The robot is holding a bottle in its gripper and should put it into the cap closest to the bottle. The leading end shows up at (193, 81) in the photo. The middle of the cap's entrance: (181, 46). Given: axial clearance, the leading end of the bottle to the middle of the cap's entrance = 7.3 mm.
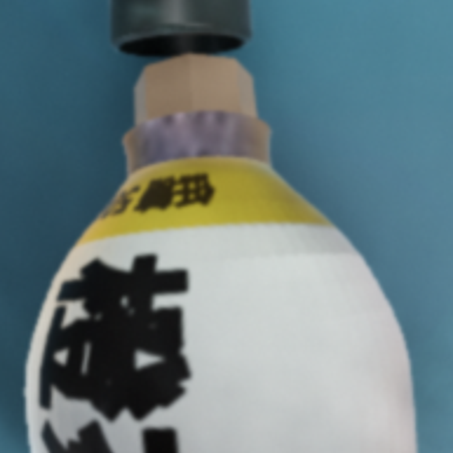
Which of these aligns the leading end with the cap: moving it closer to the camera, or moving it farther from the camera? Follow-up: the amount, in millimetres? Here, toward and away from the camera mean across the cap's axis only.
Hard to tell from this view: probably between 5.0 mm closer and 7.0 mm farther. I'd look again from closer, or from another side.

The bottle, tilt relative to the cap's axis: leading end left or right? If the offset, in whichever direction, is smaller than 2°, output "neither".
neither

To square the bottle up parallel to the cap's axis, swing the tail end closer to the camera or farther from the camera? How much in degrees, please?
farther, 20°

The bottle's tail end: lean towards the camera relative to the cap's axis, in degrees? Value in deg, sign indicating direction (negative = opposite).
20

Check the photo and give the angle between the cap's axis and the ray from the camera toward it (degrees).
79°

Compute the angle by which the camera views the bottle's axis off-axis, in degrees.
64°

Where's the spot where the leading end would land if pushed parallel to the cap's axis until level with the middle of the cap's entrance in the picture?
(191, 47)

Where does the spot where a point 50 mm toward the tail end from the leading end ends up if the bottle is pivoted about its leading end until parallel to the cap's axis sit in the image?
(207, 317)
